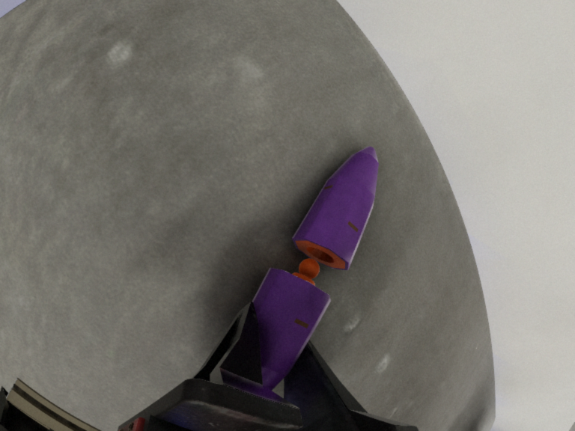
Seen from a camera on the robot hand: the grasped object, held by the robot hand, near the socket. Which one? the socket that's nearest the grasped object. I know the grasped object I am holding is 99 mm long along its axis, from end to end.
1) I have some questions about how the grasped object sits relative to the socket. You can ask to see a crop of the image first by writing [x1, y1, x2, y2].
[240, 200, 360, 320]
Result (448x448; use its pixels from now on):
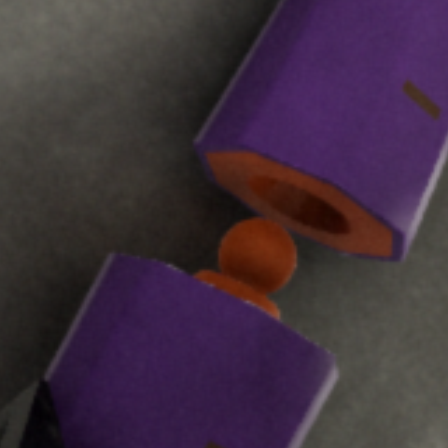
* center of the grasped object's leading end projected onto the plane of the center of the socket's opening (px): (291, 191)
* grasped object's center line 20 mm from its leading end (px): (209, 347)
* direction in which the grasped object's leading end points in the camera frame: [0.47, -0.81, 0.36]
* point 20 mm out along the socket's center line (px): (237, 323)
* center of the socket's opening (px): (300, 205)
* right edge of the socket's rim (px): (349, 230)
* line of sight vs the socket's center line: 74.9°
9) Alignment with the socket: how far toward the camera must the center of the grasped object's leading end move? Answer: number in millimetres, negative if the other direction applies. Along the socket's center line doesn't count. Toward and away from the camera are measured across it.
-4.8
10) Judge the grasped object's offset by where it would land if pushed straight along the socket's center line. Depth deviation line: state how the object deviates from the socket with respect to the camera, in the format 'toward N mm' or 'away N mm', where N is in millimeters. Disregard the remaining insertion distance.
toward 4.8 mm
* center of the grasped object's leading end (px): (274, 223)
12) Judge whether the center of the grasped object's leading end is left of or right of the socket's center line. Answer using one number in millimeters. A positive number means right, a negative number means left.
-2.0
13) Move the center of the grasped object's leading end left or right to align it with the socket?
right
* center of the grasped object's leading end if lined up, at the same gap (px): (283, 236)
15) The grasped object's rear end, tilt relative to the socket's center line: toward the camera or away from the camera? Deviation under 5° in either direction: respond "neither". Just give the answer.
neither
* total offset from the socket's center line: 5.2 mm
